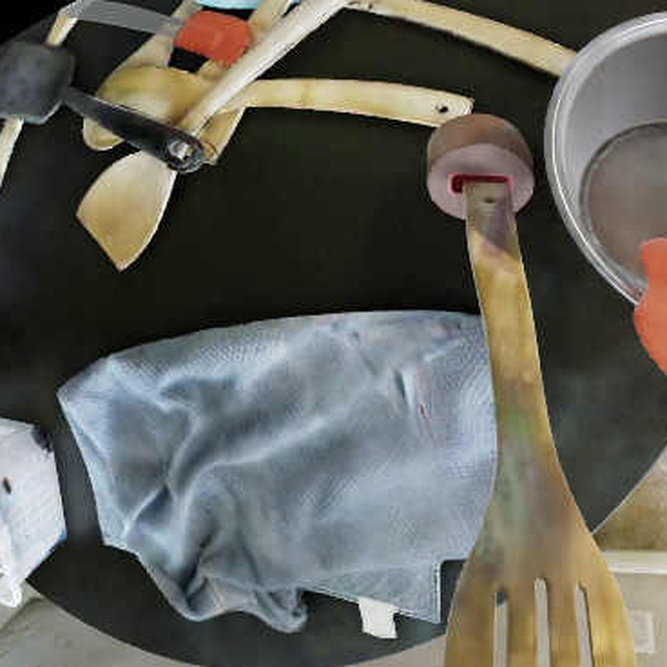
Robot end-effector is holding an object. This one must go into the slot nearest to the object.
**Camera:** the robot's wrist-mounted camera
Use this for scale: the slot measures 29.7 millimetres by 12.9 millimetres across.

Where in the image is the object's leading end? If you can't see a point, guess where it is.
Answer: (486, 186)

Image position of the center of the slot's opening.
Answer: (480, 184)

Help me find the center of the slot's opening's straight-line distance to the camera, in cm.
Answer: 30.6 cm

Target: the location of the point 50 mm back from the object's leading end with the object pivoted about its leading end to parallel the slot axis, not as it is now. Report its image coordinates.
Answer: (493, 240)

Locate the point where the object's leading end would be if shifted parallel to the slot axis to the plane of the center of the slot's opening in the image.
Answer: (486, 184)

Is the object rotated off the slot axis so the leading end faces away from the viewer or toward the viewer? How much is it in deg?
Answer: Away, 3 deg

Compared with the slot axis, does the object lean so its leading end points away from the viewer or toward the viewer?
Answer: Away

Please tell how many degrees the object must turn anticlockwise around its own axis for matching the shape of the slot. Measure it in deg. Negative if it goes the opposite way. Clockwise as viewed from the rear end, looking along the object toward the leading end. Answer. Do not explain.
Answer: 0

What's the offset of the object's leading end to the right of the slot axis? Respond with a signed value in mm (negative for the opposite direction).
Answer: 3

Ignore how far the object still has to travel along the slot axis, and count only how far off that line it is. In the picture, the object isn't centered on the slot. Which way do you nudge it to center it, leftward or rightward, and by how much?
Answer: Leftward, 3 mm
